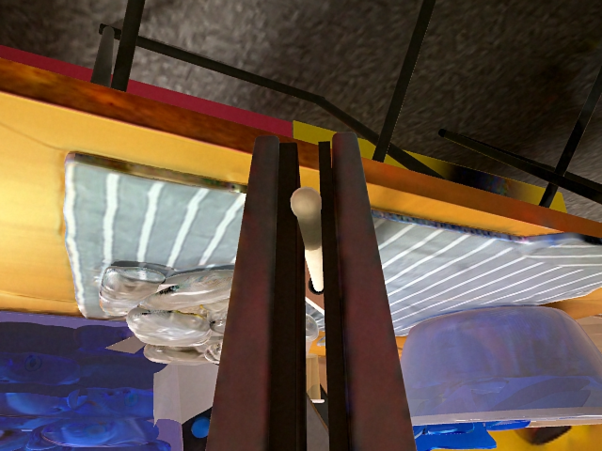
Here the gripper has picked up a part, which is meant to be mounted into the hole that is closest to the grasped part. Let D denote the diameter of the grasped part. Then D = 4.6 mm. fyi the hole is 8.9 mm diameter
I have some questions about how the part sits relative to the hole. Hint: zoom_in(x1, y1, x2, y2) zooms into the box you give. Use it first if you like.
zoom_in(270, 220, 370, 320)
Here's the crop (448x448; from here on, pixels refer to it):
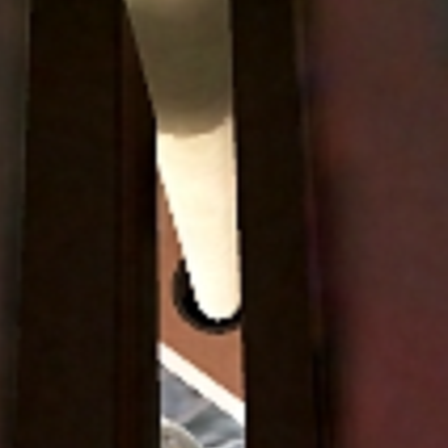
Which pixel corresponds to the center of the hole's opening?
[217, 288]
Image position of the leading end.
[218, 298]
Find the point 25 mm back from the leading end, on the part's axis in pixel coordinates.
[215, 279]
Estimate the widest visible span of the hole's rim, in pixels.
80
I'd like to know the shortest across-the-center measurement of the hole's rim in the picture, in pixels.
78
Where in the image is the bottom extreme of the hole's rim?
[217, 328]
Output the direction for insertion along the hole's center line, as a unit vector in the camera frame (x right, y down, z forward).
[0.02, 0.21, 0.98]
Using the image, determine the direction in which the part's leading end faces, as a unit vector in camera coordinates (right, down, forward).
[0.05, 0.20, 0.98]
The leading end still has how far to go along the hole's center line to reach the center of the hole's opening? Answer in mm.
Unclear from nearly end-on: about 0 to 12 mm. A look from the side would settle it.
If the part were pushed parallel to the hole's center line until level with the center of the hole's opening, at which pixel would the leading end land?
[218, 302]
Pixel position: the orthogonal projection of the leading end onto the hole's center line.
[218, 284]
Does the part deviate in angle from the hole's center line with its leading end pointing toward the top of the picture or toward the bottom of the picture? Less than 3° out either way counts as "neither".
neither
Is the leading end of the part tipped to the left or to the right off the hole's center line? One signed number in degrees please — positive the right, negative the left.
1
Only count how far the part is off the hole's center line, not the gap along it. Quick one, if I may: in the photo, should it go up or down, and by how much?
Up, 1.6 mm
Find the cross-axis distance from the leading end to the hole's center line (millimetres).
1.6
